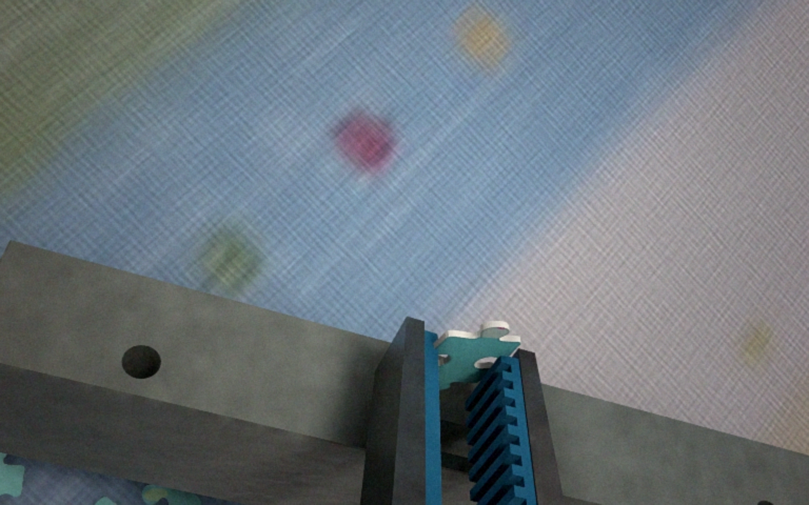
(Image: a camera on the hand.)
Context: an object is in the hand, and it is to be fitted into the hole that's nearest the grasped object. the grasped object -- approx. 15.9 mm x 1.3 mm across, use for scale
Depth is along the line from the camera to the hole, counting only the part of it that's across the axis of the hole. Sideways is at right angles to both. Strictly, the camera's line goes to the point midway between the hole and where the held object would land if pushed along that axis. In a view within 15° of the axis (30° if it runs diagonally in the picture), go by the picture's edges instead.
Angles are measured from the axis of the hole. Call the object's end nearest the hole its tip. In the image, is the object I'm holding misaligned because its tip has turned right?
No
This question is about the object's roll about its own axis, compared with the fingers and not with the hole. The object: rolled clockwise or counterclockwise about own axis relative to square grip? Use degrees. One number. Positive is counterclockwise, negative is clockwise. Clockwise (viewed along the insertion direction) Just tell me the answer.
12
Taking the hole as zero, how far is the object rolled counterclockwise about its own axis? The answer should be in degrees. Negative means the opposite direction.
12
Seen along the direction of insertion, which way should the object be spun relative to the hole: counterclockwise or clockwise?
It should be spun clockwise.
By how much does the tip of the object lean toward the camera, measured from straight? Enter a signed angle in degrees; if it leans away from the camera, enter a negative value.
-2°
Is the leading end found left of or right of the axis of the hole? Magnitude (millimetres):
left, 16 mm
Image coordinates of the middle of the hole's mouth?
[486, 446]
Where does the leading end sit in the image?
[432, 387]
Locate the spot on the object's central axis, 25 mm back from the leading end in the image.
[487, 334]
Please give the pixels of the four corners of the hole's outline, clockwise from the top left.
[438, 418], [533, 442], [534, 473], [436, 450]
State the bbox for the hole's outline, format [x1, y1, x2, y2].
[436, 418, 534, 473]
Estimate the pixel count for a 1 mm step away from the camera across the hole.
4.0
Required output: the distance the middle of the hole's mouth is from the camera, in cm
16.7 cm
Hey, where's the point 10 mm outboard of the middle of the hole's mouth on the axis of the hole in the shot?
[508, 426]
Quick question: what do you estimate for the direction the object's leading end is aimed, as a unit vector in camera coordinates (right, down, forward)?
[-0.36, 0.51, 0.78]
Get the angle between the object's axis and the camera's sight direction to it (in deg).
33°
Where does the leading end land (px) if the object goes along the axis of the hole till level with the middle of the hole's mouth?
[426, 395]
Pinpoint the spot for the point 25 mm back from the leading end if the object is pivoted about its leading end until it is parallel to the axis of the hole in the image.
[485, 326]
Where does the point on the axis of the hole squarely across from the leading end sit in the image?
[493, 439]
